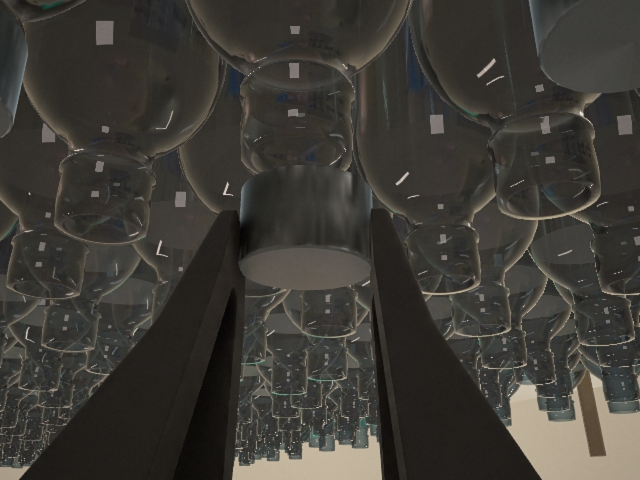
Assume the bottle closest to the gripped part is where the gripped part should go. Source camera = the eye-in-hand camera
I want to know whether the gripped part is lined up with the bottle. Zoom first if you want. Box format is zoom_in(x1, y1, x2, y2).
zoom_in(170, 80, 410, 320)
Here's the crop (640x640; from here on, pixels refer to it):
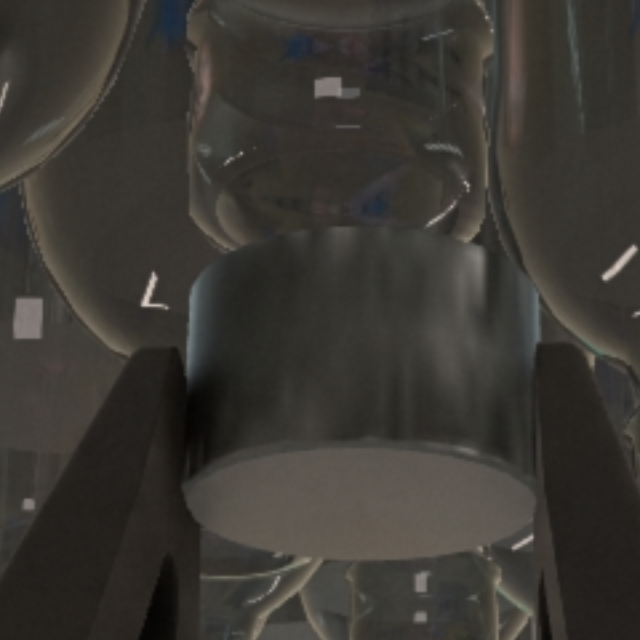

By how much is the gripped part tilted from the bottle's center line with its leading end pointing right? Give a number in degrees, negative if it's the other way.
0

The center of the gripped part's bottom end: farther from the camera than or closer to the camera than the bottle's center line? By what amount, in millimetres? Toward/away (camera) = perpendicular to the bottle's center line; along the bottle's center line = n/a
Closer, 0.9 mm

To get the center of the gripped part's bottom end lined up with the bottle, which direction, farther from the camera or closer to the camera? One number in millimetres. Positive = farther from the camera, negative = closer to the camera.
0.9

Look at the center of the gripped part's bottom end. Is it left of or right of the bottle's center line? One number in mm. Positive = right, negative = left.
2.3

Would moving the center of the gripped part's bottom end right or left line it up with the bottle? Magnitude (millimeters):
Left, 2.3 mm
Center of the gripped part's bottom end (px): [364, 308]
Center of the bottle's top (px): [337, 214]
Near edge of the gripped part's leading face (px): [367, 225]
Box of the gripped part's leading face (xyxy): [191, 226, 538, 376]
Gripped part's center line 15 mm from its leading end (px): [362, 485]
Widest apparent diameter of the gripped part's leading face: 348 px
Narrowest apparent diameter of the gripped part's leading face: 150 px
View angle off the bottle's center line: 61°
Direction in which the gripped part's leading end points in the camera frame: [0.00, -0.93, 0.37]
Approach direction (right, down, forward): [0.00, -0.93, 0.38]

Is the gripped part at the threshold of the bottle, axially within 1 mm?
No
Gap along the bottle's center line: 9.1 mm
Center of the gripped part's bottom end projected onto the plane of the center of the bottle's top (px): [365, 209]
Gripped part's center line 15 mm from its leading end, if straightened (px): [363, 484]
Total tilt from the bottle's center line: 1°
